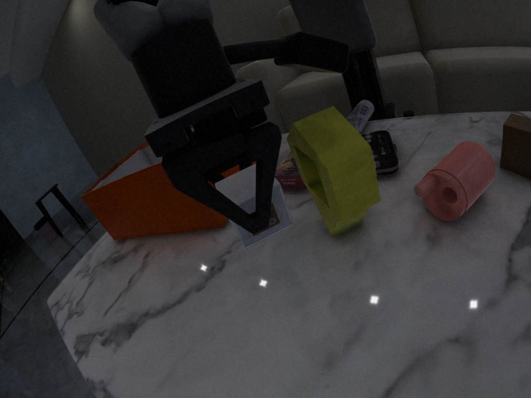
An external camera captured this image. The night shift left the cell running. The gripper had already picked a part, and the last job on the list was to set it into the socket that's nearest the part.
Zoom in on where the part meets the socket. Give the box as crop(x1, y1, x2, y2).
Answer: crop(240, 130, 370, 260)
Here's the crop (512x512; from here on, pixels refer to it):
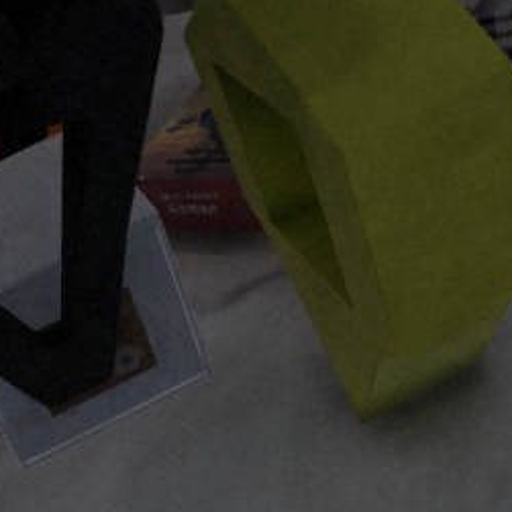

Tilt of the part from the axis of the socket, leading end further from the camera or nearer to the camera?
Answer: Further

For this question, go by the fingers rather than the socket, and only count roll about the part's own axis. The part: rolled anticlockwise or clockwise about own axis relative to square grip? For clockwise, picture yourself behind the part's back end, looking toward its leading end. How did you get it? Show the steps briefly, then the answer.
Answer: Across its leading end, its midline runs from [117, 161] to [174, 319]
Square in the fingers, that would run from [115, 158] to [177, 323]
So it's rolled about 4° clockwise
Final answer: Clockwise

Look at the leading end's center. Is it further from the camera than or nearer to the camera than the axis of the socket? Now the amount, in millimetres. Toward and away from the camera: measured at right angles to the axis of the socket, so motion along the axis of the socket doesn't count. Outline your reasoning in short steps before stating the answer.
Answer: Leading end at [148, 245], socket at [280, 179]
Gap along the axis ≈ 31.4 mm
Pushed straight in, it lands at [281, 179]
Its miss has a component of 0.3 px nearer to the camera
Scale that way ≈ 1.05 px/mm
Offset = 0.3 / 1.05 = 0.3 mm
Final answer: Nearer, 0.3 mm

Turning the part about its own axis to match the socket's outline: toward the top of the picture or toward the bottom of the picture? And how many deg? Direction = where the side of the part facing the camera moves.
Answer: Up, 6°

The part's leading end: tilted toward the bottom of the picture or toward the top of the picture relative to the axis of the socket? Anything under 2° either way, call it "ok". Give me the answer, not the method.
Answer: ok
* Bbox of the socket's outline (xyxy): [210, 60, 353, 310]
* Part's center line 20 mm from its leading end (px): [61, 287]
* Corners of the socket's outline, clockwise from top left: [210, 60], [294, 123], [353, 310], [270, 222]
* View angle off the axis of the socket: 77°
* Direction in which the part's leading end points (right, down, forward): [0.89, -0.44, 0.09]
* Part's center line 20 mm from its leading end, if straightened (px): [61, 288]
